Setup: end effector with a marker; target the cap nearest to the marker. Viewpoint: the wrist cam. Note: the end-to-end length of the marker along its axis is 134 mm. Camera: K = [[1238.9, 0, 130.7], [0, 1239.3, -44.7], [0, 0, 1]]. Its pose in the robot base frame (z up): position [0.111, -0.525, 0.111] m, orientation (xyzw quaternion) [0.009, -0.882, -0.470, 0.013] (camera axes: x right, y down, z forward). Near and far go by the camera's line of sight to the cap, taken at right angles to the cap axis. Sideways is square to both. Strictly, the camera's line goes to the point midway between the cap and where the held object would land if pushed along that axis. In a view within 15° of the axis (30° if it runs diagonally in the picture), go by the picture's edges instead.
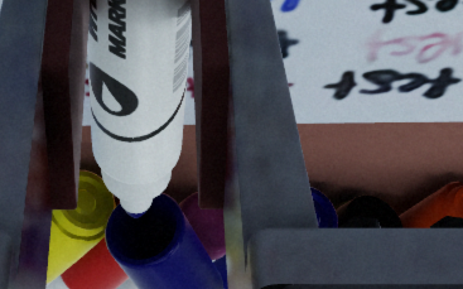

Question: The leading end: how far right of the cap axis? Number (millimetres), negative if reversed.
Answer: +0.1

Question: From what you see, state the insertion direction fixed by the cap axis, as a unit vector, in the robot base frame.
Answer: [-0.33, 0.94, 0.09]

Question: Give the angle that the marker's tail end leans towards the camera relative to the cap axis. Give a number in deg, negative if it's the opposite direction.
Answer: +10

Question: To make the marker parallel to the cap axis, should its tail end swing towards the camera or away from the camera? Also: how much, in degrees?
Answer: Away, 10°

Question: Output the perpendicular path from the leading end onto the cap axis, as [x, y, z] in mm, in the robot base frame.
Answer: [0.1, 0.0, 0.0]

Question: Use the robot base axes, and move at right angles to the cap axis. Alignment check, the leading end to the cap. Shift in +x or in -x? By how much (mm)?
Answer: +x, 0.1 mm

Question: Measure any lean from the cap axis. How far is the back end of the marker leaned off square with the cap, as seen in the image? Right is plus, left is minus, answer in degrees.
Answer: 15°

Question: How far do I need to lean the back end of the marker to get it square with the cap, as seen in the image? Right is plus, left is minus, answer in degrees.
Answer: -15°

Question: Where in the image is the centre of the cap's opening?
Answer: (143, 227)

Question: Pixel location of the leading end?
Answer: (135, 214)

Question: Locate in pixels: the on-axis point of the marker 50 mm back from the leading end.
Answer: (137, 74)

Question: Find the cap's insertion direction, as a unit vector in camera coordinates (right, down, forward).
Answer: [0.31, 0.60, 0.74]

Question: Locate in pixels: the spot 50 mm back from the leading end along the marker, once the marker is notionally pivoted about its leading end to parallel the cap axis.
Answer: (42, 78)

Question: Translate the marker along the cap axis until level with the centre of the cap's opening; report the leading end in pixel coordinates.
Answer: (144, 227)
